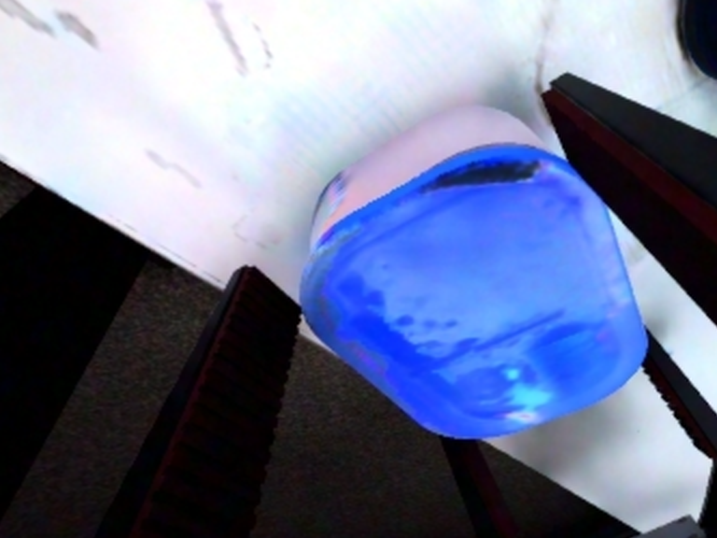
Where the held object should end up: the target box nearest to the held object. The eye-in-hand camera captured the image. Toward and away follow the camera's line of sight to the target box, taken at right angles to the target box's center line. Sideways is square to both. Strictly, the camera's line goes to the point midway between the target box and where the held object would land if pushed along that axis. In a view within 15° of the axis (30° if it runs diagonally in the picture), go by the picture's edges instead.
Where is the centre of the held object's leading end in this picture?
(490, 327)

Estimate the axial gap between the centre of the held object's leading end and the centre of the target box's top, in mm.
5.6

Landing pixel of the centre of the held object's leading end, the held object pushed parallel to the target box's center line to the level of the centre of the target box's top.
(485, 316)

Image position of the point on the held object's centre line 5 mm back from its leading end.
(493, 338)

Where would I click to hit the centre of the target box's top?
(487, 315)

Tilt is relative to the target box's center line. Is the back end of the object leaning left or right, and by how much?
Left, 5°

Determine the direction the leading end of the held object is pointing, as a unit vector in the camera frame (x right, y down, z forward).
[-0.10, -0.61, 0.79]

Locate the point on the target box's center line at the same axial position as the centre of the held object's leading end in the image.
(492, 326)
